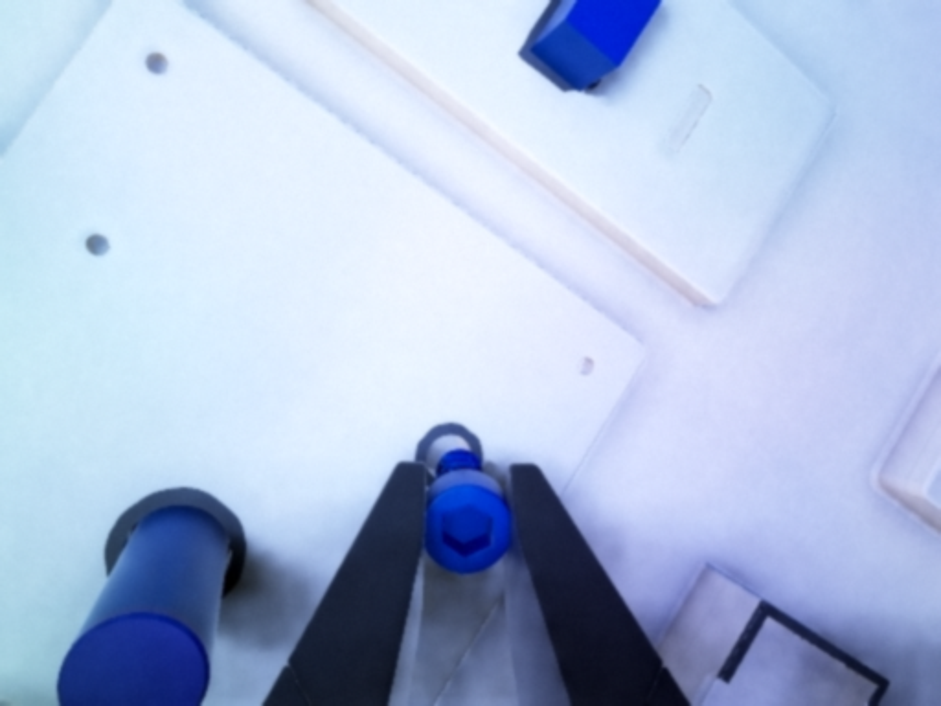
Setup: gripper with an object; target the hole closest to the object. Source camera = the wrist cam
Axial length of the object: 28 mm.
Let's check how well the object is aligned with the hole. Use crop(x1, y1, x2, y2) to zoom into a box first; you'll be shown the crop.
crop(390, 400, 610, 620)
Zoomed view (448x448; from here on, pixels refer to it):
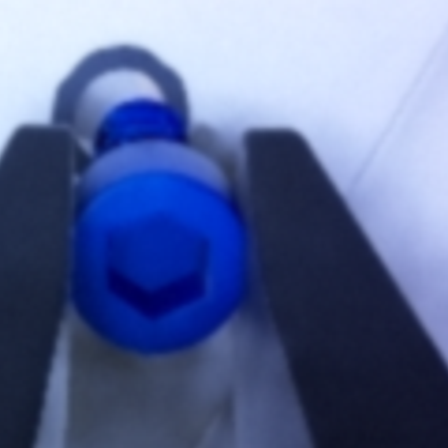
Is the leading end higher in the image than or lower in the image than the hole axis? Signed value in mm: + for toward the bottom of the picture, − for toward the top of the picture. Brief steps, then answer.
Leading end at (141, 143), hole at (121, 118)
Gap along the axis ≈ 8.0 mm
Pushed straight in, it lands at (118, 121)
Its miss has a component of 3.1 px toward the bottom of the picture
Scale that way ≈ 10.89 px/mm
Offset = 3.1 / 10.89 = 0.3 mm
=> 0.3
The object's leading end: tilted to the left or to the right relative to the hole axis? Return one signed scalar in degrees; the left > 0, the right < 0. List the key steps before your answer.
Leading end at (141, 143)
20 mm back along its center line: (151, 222)
If it were straight, that would be at (213, 210)
The difference has a component of 59.5 px to the left
At about 13.31 px/mm, that's 59.5 / 13.31 = 4.5 mm
Its back end leans asin(4.5 / 20) = 13° that way, so its leading end points to the right
=> -13
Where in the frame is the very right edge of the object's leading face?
(188, 142)
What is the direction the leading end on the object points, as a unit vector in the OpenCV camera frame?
[-0.05, -0.12, 0.99]
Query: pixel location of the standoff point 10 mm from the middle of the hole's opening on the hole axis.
(150, 145)
